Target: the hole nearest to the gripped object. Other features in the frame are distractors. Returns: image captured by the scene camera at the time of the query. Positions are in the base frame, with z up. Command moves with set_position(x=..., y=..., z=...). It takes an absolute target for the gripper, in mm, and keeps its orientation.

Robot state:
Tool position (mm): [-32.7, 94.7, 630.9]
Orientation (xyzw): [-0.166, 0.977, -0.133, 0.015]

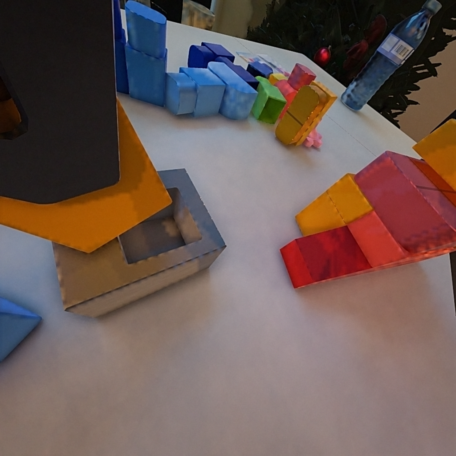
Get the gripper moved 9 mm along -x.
set_position(x=-41.7, y=94.7, z=630.9)

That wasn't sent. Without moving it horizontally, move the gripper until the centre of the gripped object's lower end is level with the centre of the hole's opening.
set_position(x=-32.7, y=94.7, z=618.4)
